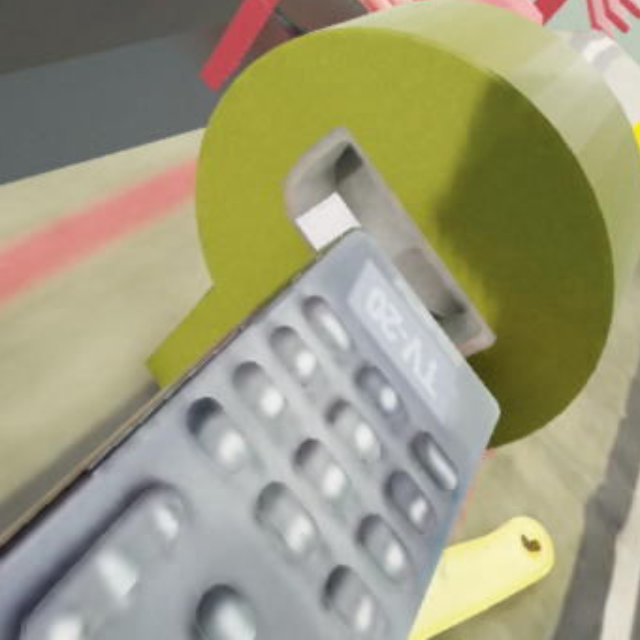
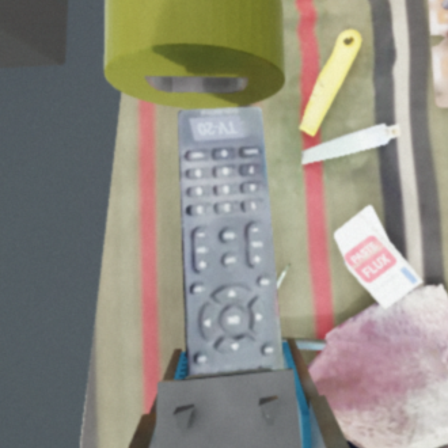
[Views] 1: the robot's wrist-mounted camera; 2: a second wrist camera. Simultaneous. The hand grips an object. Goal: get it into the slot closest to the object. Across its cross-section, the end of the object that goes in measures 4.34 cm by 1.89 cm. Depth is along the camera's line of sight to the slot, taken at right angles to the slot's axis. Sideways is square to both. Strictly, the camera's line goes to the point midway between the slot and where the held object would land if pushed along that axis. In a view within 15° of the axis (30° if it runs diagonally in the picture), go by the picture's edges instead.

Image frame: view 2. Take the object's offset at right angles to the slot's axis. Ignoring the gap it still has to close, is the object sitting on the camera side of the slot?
Yes
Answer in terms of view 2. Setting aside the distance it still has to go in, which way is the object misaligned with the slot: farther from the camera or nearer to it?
Nearer
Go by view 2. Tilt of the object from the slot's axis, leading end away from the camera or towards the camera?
away
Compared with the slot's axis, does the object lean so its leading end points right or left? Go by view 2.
left
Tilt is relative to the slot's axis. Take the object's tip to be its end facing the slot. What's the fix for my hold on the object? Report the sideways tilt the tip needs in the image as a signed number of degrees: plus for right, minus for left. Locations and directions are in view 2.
2.7°
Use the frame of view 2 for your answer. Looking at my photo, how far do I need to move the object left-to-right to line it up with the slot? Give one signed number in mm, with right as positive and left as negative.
-11.4 mm
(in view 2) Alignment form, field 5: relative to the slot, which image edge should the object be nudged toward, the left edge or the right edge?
Left edge
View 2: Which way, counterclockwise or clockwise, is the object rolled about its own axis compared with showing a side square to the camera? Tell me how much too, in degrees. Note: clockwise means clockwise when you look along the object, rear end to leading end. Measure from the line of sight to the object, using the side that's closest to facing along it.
clockwise, 0.1°
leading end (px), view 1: [395, 336]
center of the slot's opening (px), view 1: [376, 259]
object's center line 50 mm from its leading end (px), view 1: [250, 542]
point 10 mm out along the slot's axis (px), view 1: [353, 280]
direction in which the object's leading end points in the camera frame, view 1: [0.39, -0.36, 0.85]
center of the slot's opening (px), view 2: [198, 85]
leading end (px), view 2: [220, 113]
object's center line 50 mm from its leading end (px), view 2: [226, 206]
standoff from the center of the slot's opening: 17.6 mm
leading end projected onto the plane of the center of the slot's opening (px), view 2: [219, 81]
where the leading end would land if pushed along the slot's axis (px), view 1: [432, 292]
